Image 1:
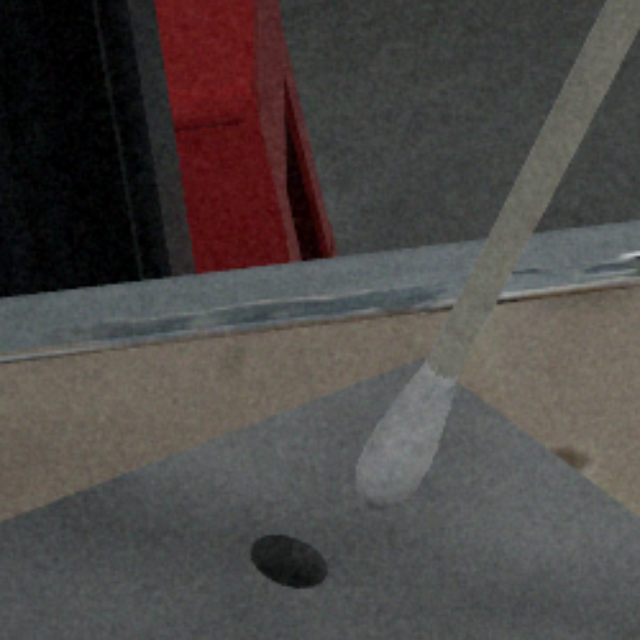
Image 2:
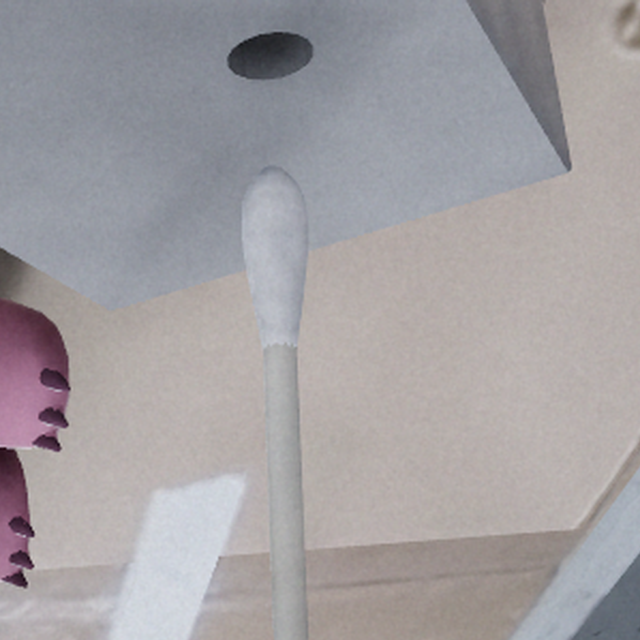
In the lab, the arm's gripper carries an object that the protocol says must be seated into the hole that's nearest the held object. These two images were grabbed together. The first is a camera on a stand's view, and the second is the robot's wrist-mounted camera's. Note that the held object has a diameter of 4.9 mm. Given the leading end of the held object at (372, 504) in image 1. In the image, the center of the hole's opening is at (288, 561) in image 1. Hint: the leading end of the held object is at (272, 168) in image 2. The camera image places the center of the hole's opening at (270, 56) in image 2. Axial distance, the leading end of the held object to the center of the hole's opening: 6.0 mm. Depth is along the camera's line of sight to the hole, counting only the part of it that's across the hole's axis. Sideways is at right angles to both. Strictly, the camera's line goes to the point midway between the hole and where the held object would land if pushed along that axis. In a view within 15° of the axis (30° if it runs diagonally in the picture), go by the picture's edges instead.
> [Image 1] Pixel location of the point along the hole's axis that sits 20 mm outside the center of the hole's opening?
(373, 348)

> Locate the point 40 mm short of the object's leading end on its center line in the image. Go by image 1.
(607, 43)

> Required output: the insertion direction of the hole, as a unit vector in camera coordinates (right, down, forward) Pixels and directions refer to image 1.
[-0.21, 0.72, 0.67]

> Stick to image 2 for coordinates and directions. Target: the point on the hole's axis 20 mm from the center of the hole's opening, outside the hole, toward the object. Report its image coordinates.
(309, 323)

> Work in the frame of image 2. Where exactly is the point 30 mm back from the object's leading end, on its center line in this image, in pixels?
(288, 568)

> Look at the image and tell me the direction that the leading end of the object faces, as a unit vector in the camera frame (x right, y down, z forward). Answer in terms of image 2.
[-0.04, -0.98, 0.18]

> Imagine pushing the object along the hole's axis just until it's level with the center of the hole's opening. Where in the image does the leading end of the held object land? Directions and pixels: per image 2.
(261, 92)

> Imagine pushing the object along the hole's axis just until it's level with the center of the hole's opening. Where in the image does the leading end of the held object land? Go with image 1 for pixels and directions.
(347, 564)

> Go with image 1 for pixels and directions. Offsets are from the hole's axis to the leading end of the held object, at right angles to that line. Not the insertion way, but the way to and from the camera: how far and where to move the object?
2.4 mm closer to the camera

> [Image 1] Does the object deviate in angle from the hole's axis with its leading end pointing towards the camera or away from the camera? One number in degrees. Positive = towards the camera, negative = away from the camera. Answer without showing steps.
-5

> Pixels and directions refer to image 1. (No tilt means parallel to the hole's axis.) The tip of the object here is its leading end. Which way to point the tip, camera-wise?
Toward the camera.

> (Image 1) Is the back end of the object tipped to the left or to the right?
right

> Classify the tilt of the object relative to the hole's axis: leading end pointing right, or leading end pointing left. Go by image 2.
Right
